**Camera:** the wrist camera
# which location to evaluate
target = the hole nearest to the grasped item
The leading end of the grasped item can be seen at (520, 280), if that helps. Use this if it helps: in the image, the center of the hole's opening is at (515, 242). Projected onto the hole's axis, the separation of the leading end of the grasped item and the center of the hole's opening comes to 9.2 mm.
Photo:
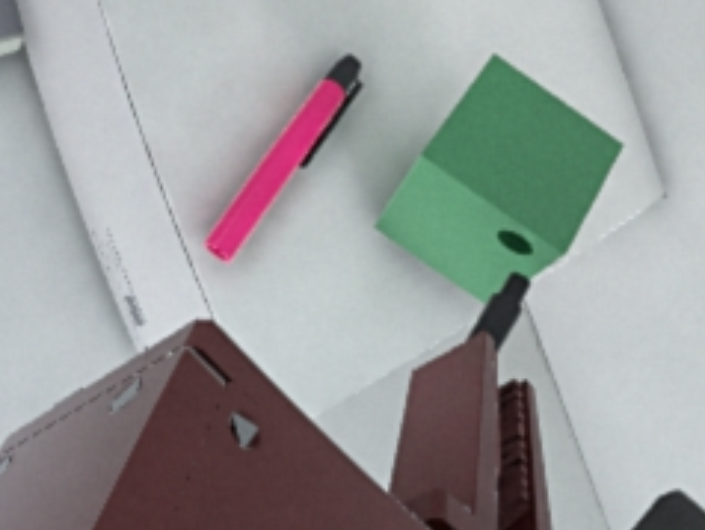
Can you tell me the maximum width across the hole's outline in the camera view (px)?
41 px
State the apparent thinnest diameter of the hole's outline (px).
19 px
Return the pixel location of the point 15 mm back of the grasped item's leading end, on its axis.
(496, 321)
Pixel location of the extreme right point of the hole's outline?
(532, 253)
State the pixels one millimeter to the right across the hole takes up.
3.6
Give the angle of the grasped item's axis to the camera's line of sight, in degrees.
57°
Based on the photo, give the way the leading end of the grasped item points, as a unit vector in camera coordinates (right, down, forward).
[0.46, -0.60, 0.66]
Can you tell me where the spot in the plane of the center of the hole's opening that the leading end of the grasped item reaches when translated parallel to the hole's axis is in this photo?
(534, 254)
